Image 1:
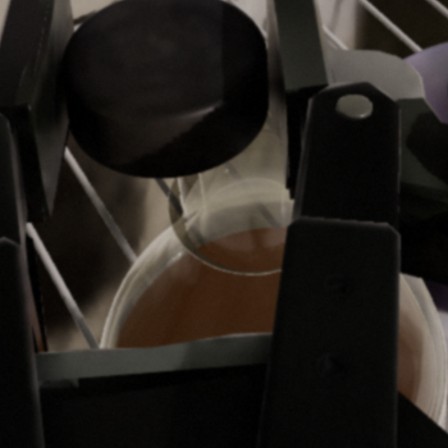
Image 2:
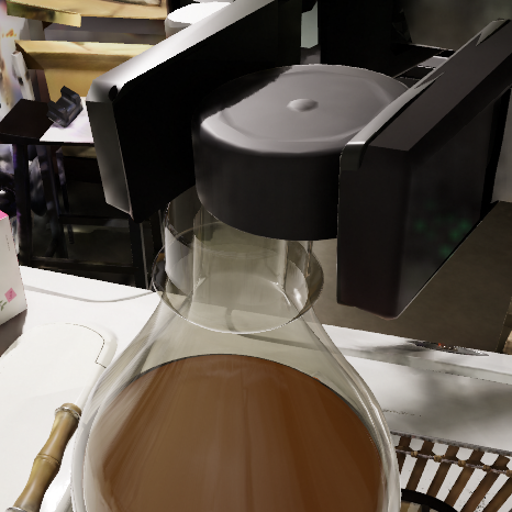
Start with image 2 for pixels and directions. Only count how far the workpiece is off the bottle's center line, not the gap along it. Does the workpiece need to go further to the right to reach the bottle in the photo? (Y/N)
N
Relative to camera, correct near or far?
Far
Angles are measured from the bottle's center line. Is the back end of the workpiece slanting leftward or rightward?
It slants leftward.
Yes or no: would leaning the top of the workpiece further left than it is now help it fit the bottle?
no
